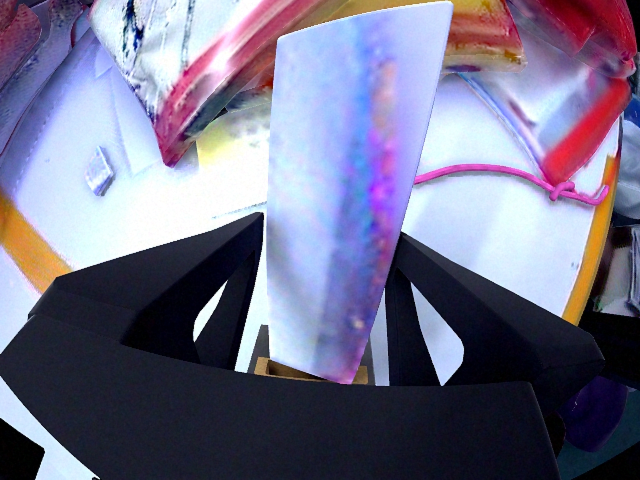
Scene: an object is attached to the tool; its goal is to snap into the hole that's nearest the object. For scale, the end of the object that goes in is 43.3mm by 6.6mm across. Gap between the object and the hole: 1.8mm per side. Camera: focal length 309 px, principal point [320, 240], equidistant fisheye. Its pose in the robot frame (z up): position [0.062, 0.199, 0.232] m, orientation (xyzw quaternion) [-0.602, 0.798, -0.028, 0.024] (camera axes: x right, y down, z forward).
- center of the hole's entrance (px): [311, 371]
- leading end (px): [311, 369]
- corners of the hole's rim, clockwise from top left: [268, 359], [356, 367], [357, 382], [264, 374]
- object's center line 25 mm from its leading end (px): [317, 338]
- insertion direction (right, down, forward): [-0.07, 0.90, 0.44]
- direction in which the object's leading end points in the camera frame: [-0.13, 0.84, 0.52]
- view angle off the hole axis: 40°
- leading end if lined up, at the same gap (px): [312, 365]
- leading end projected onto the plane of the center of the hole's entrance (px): [310, 375]
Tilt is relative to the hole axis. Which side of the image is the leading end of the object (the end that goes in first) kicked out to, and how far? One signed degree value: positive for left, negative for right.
4°
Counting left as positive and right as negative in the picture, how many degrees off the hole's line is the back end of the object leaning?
-4°
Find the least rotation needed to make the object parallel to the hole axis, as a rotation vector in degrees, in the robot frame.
[0, 6, 3]
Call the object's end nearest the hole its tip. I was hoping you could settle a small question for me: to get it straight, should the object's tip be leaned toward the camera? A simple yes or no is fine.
Yes
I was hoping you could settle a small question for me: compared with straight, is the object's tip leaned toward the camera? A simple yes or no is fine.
No
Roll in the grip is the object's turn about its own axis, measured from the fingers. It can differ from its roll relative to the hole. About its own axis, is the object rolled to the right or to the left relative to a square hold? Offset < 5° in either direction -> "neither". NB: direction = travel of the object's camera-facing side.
left
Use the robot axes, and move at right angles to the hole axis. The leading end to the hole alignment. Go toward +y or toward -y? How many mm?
-y, 0.9 mm
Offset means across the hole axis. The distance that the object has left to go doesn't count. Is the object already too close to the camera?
Yes
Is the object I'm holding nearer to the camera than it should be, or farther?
It's nearer than it should be.
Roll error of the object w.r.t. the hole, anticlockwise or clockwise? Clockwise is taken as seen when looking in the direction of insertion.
clockwise
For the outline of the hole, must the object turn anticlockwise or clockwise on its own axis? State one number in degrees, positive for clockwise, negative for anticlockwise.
-14
